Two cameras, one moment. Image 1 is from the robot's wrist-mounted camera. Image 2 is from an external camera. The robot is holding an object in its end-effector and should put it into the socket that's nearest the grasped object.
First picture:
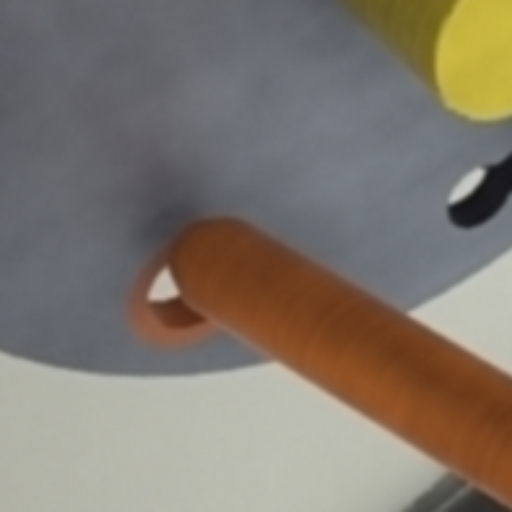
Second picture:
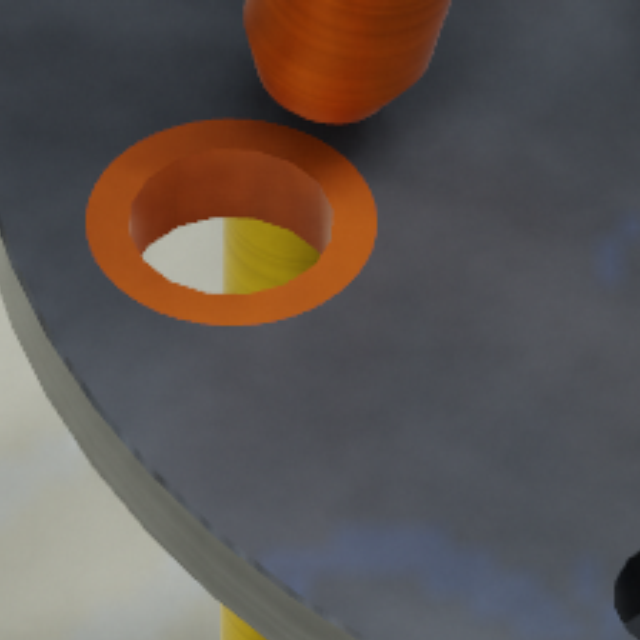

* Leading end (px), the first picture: (197, 251)
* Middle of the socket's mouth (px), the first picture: (196, 287)
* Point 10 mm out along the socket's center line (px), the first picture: (238, 334)
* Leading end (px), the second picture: (323, 72)
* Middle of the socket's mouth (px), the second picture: (231, 221)
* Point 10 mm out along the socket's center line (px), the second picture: (232, 106)
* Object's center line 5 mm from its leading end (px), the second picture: (341, 18)
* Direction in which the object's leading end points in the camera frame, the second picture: [-0.20, 0.62, 0.76]
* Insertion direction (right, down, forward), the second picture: [0.02, 0.67, 0.75]
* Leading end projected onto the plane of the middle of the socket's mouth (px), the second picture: (322, 124)
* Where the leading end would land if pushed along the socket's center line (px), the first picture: (178, 229)

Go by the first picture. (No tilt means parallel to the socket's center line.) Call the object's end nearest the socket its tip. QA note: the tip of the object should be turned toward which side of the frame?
Right

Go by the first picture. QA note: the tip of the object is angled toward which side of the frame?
Left

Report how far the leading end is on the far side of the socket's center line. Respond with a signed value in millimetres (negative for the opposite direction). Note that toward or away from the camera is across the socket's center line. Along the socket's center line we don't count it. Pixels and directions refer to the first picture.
-9.9

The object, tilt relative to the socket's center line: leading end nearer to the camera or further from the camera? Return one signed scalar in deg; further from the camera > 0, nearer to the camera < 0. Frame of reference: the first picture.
2

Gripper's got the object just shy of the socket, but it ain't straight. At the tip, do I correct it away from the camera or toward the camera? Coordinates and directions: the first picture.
Toward
